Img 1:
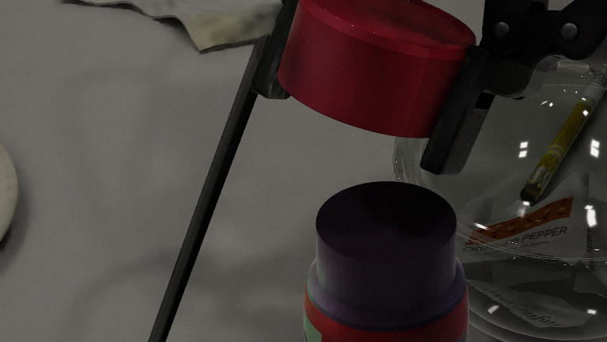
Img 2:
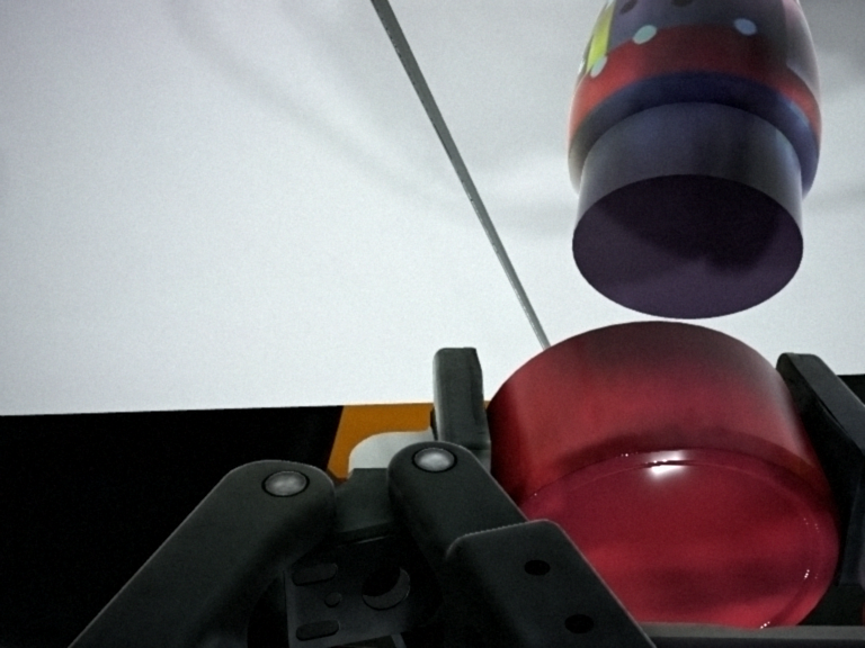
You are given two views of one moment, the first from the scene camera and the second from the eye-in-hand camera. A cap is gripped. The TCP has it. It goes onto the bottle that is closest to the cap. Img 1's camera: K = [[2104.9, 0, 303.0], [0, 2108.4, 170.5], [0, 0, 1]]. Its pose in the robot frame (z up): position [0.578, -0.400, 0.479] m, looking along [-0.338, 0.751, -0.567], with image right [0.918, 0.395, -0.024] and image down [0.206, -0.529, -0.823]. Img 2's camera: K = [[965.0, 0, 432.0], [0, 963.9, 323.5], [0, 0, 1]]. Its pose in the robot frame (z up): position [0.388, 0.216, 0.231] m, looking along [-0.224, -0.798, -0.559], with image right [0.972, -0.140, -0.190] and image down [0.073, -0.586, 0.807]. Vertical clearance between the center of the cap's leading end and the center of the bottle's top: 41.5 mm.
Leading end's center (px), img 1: (364, 100)
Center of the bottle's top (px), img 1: (386, 221)
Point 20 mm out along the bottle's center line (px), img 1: (385, 165)
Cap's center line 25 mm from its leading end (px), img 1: (389, 20)
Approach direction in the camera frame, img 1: [0.02, 0.82, 0.57]
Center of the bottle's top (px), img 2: (683, 253)
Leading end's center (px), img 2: (632, 445)
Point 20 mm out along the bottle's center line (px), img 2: (678, 340)
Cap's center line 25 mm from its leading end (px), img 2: (655, 563)
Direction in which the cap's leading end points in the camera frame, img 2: [0.03, -0.58, 0.82]
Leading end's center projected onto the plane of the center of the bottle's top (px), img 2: (648, 253)
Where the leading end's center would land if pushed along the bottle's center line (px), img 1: (365, 217)
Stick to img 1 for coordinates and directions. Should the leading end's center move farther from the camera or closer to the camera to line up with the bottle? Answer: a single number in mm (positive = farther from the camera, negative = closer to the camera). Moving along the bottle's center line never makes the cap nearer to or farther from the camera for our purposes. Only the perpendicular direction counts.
-2
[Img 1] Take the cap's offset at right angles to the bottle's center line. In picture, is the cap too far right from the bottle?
No
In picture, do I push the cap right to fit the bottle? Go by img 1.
Yes
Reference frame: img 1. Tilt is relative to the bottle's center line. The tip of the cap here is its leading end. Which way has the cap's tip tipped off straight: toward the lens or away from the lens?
Toward the lens, by 13°.
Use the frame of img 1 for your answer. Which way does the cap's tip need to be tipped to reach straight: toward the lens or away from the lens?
Away from the lens, by 13°.
